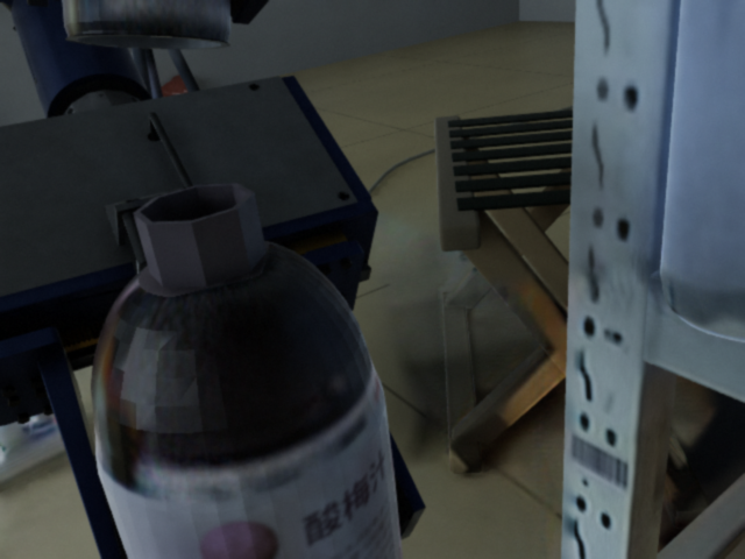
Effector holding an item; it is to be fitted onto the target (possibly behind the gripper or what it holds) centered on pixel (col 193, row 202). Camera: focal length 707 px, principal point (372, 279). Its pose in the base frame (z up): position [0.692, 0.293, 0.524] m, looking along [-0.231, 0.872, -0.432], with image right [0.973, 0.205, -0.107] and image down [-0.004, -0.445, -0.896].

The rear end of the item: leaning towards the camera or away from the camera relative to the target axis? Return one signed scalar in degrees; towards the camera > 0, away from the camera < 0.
-10
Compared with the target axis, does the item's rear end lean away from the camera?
Yes
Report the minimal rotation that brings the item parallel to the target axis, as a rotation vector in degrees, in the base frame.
[13, -4, 0]
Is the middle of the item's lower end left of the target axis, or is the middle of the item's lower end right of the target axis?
Left
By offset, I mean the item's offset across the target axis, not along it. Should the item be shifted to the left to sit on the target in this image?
No
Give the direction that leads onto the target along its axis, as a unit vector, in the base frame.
[0.00, 0.00, -1.00]
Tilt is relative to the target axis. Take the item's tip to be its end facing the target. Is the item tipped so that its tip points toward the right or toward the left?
Its tip points toward the left.
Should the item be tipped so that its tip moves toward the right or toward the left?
Its tip should move toward the right.
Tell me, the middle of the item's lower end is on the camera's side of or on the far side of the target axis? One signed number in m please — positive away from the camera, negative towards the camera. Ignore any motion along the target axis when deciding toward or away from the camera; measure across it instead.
0.0023
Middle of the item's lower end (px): (150, 42)
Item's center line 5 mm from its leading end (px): (149, 16)
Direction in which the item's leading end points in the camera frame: [-0.01, 0.97, 0.24]
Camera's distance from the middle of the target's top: 16.2 cm
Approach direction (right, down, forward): [0.11, 0.90, 0.43]
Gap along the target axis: 0.0338 m
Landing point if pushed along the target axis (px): (187, 200)
